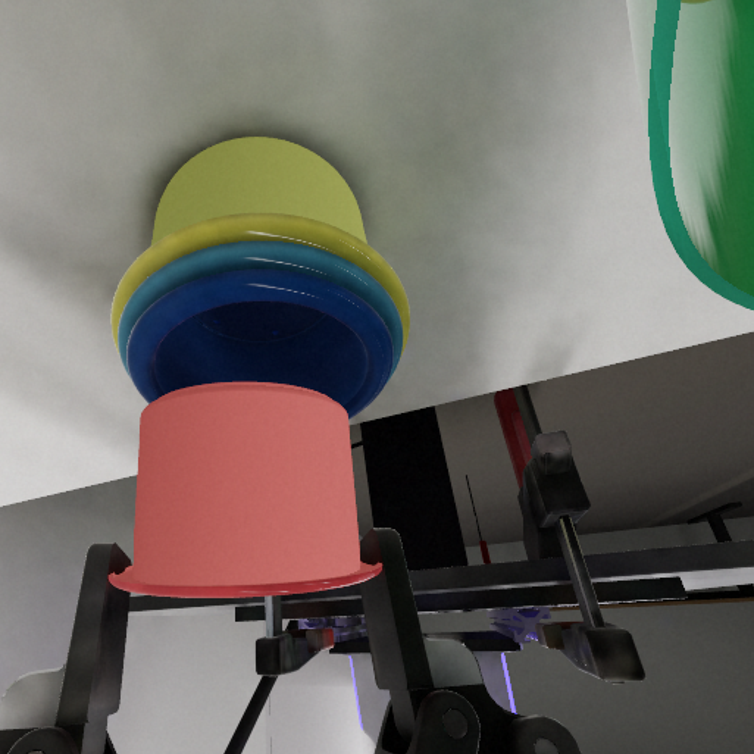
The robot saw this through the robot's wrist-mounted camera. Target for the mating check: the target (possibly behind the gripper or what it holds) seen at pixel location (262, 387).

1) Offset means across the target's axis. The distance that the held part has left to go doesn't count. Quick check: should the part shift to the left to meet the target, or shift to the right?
It should shift to the right.
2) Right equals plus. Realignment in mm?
4.8 mm
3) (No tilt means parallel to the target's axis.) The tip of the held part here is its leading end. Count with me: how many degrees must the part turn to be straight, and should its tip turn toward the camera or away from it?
14 degrees, away from the camera.
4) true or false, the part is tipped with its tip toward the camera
true
